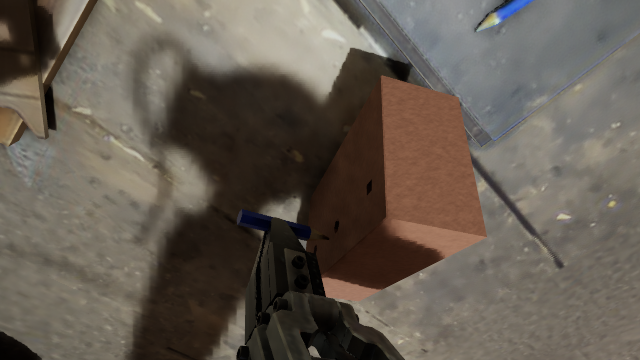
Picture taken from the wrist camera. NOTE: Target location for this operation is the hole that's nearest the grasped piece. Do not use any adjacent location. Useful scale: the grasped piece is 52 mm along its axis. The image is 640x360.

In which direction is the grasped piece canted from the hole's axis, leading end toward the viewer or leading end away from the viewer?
Away

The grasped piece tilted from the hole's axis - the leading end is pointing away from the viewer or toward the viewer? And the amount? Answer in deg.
Away, 15°

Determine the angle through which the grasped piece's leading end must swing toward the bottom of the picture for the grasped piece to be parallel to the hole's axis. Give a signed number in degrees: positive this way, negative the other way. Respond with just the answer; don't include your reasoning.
-4

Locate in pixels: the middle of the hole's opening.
(336, 225)

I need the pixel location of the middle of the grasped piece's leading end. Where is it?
(328, 238)

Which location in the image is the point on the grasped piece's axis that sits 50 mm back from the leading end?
(243, 217)

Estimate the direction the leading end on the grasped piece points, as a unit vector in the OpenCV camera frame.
[0.85, 0.28, 0.43]
